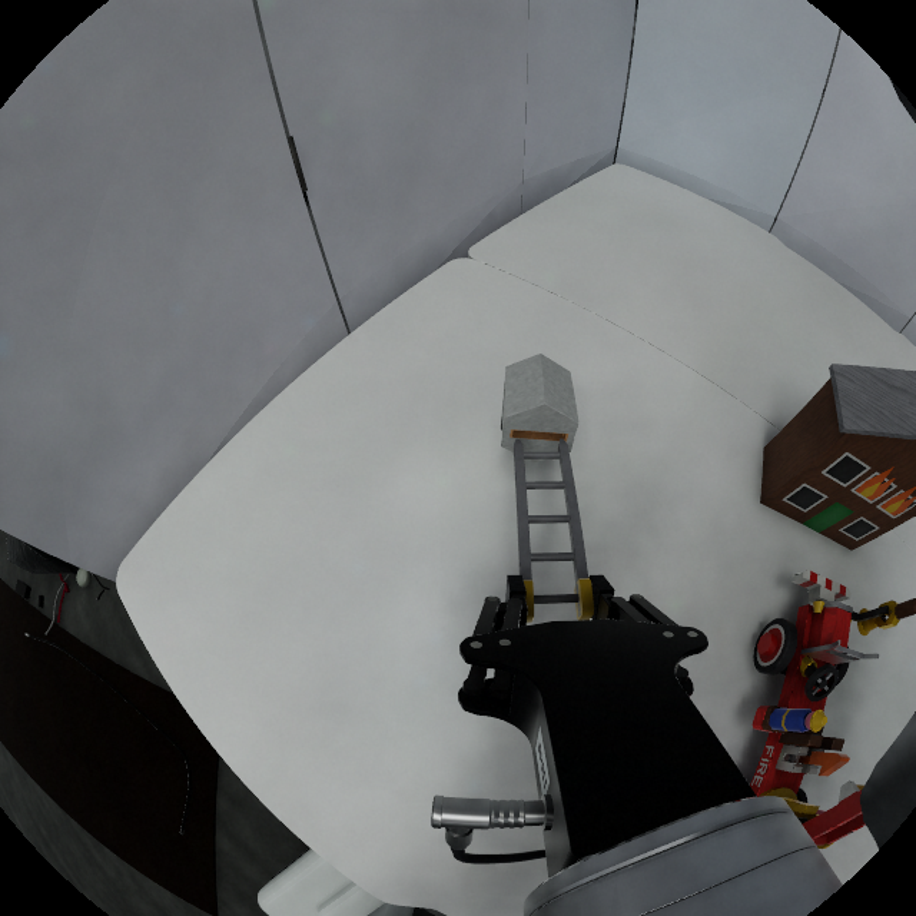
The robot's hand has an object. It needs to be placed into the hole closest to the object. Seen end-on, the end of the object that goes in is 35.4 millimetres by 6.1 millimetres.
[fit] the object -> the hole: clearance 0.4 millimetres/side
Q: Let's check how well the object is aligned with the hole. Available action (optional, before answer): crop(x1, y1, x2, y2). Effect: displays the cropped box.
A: crop(420, 410, 680, 670)
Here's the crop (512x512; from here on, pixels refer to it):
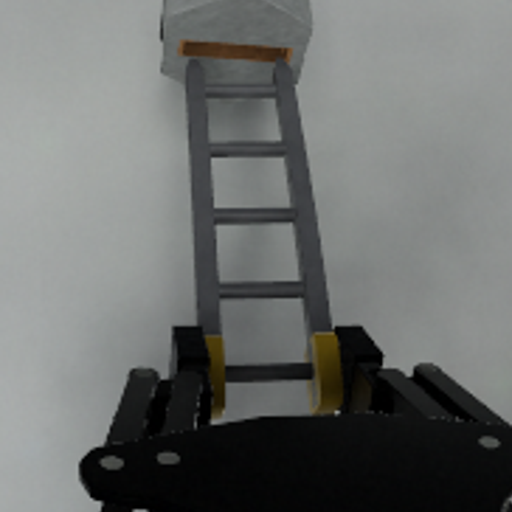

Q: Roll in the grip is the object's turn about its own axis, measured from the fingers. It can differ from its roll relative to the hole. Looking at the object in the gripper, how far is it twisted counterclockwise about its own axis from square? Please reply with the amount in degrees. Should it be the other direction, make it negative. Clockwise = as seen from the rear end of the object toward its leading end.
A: +2

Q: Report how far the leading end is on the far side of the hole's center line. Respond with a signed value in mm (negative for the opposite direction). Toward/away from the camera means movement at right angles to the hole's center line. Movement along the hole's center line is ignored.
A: -4

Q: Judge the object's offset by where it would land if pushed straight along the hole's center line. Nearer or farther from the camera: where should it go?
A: farther

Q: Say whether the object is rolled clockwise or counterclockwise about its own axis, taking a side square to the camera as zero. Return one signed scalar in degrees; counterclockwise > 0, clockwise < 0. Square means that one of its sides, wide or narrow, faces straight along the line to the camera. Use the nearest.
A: -10

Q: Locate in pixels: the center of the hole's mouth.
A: (235, 51)

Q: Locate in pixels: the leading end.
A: (236, 59)

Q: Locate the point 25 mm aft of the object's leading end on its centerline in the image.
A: (243, 116)

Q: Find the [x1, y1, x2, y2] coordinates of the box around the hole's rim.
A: [182, 40, 288, 62]

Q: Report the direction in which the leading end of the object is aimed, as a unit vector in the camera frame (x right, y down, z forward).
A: [0.05, -0.75, 0.66]

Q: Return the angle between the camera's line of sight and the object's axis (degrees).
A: 46

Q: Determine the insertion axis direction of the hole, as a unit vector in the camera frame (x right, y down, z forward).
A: [0.11, -0.75, 0.66]

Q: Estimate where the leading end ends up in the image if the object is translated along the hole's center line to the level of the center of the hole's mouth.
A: (235, 44)

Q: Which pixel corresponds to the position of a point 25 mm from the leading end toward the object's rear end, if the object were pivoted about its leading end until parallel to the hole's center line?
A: (238, 116)

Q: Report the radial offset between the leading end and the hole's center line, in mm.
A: 4
